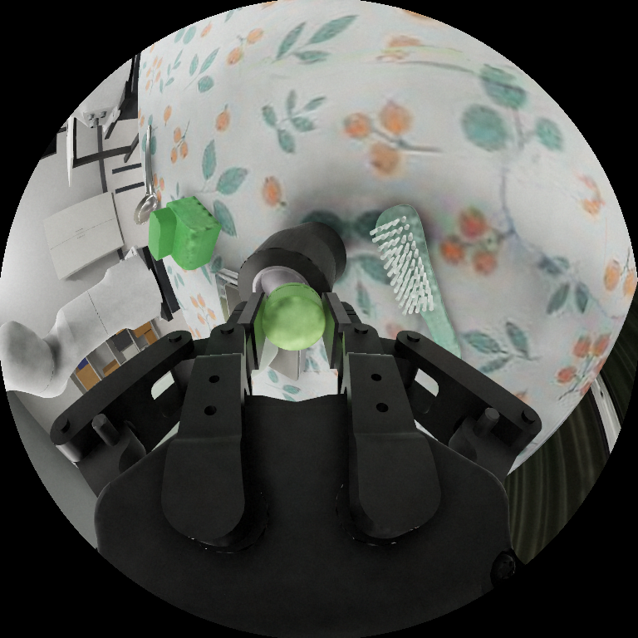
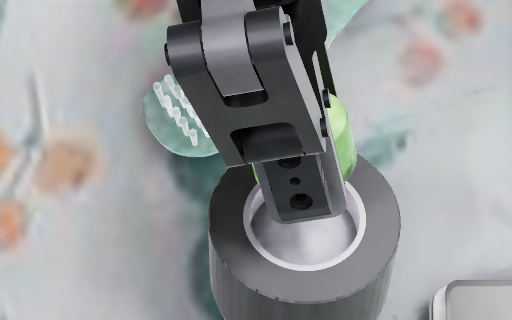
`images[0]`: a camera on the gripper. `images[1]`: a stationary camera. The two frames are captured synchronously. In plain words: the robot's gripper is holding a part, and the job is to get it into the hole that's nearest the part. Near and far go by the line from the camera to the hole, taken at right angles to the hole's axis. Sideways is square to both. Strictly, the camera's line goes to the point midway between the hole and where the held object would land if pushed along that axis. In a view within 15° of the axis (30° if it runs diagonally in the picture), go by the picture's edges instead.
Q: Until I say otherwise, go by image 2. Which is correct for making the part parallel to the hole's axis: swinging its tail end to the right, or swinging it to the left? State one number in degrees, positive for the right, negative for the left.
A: +13

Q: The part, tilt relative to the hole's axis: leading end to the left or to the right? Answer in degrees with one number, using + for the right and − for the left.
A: +13

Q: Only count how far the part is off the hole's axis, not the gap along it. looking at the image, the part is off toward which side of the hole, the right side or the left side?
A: the left side

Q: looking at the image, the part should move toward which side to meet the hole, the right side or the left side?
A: the right side

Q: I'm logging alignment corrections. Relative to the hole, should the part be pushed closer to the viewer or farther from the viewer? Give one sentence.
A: It should be pushed closer to the viewer.

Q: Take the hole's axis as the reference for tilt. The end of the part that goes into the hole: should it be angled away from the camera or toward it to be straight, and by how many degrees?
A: Away from the camera, 13°

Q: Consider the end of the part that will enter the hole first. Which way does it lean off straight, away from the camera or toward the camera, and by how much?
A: Toward the camera, 13°
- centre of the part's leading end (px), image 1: (293, 309)
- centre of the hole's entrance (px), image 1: (281, 294)
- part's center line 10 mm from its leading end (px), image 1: (293, 318)
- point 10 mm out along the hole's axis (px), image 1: (276, 304)
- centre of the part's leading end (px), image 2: (305, 163)
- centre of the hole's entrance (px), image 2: (304, 216)
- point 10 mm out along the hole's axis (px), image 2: (306, 199)
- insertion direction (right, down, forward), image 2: [-0.01, 0.56, 0.83]
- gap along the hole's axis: 12.8 mm
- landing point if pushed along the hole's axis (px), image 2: (303, 187)
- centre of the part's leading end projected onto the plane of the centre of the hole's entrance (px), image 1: (299, 296)

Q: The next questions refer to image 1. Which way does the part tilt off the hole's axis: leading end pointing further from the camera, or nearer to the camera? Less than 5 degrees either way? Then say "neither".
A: further

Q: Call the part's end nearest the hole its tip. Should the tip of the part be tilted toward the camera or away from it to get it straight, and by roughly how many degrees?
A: Toward the camera, 16°
